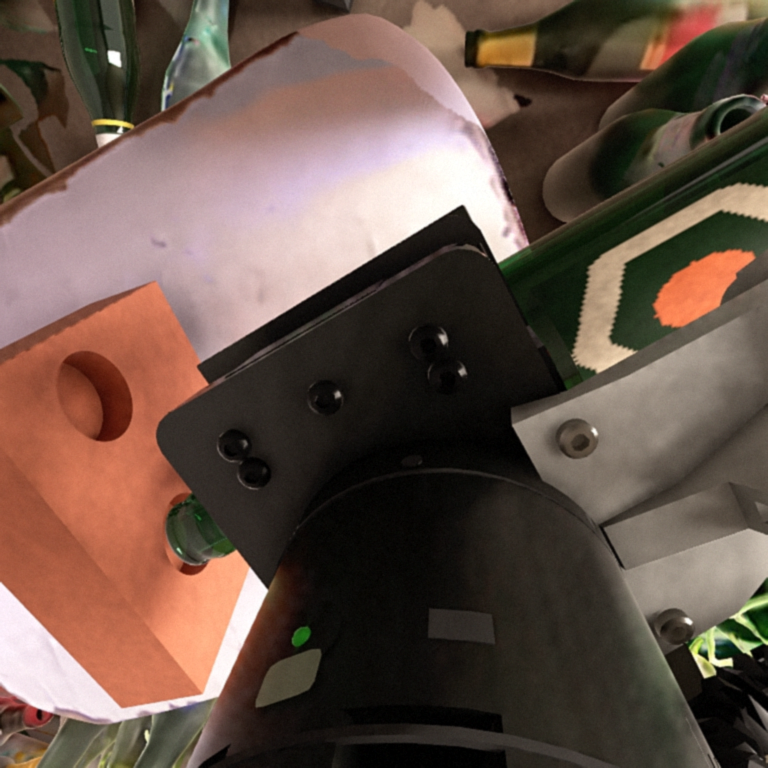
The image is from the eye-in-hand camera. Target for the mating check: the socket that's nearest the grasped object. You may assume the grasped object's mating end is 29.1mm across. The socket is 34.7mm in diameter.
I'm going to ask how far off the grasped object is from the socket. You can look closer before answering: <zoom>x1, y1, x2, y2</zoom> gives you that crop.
<zoom>80, 420, 280, 620</zoom>
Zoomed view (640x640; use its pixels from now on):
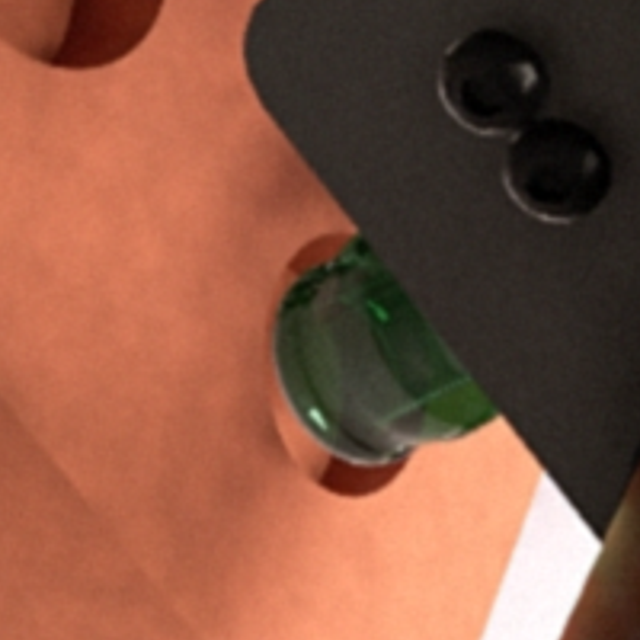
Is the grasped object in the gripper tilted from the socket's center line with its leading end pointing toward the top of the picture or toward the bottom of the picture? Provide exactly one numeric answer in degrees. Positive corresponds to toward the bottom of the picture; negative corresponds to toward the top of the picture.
13.2
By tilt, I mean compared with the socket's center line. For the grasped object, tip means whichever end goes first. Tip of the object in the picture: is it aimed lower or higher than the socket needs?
lower
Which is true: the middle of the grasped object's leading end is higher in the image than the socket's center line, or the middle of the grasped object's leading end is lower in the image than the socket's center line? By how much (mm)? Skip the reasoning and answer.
0.8 mm lower
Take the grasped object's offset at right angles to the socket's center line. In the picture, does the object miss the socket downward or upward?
It misses downward in the picture.
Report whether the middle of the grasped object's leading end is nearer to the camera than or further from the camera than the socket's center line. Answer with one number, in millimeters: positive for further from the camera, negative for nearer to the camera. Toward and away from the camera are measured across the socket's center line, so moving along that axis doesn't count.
-10.0
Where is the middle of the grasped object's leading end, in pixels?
(343, 369)
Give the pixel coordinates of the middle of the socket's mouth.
(352, 360)
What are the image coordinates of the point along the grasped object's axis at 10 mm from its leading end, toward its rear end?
(407, 335)
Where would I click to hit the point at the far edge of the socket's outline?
(426, 343)
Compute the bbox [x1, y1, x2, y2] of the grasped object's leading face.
[266, 274, 413, 469]
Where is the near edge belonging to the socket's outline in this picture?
(265, 381)
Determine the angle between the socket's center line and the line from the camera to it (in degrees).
54.9
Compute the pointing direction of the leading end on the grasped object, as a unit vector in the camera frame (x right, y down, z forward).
[-0.86, 0.48, 0.14]
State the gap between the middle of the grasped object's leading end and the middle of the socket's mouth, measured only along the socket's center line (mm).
5.5
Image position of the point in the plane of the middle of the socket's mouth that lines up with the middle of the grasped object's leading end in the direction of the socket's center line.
(305, 379)
